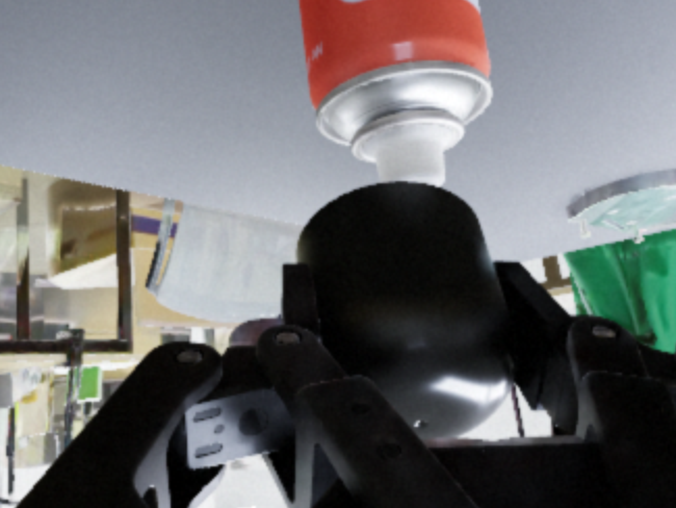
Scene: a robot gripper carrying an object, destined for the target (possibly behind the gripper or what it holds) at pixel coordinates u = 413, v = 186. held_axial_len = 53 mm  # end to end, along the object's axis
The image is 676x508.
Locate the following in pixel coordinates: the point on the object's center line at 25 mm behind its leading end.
(401, 322)
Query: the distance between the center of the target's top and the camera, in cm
18.4 cm
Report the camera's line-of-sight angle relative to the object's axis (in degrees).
47.8
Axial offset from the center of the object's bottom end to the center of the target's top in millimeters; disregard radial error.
16.6 mm
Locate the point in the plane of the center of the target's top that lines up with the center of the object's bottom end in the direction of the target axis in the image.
(380, 195)
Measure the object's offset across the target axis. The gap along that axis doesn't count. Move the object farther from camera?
No
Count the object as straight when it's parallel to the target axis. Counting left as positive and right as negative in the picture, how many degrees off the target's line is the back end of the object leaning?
-2.7°
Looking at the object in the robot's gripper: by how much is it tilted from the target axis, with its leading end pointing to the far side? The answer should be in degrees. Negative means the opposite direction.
30.3
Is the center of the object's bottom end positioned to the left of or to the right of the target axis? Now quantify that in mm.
9.7 mm left
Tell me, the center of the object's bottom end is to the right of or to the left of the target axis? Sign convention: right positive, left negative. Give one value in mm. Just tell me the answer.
-9.7
